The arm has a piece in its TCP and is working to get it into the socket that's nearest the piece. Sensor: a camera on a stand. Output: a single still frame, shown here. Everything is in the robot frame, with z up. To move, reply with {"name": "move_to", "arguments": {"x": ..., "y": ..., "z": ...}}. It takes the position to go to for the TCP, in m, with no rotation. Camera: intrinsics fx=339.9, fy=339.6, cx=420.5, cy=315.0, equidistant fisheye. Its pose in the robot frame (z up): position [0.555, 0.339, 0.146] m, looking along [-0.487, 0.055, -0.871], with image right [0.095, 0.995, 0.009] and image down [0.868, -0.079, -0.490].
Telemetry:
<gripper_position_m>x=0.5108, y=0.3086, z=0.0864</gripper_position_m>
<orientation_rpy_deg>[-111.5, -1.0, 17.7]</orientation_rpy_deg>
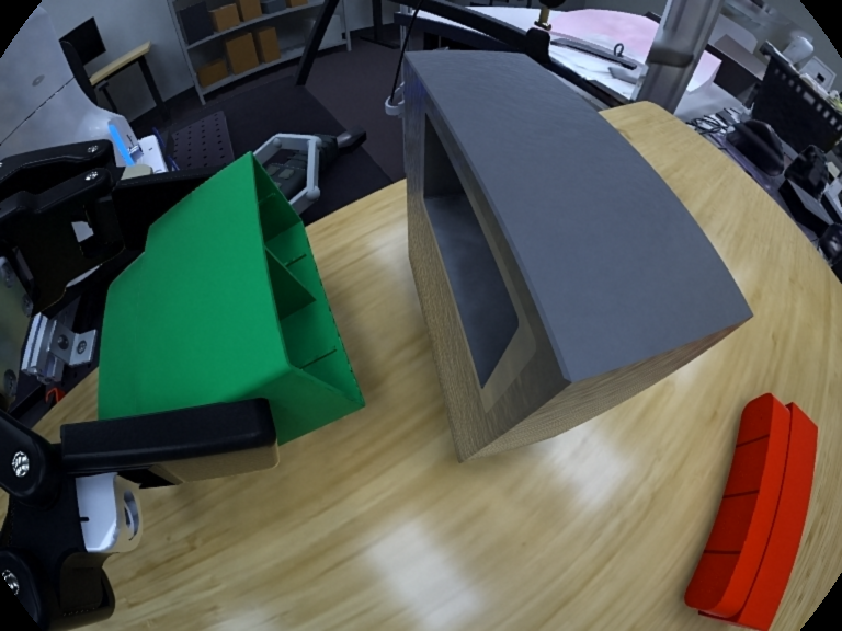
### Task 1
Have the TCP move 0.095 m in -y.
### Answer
{"name": "move_to", "arguments": {"x": 0.5108, "y": 0.2136, "z": 0.0864}}
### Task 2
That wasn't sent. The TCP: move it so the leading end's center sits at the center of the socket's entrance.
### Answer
{"name": "move_to", "arguments": {"x": 0.5053, "y": 0.3445, "z": 0.0851}}
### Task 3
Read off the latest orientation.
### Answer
[-111.5, -1.0, 17.7]
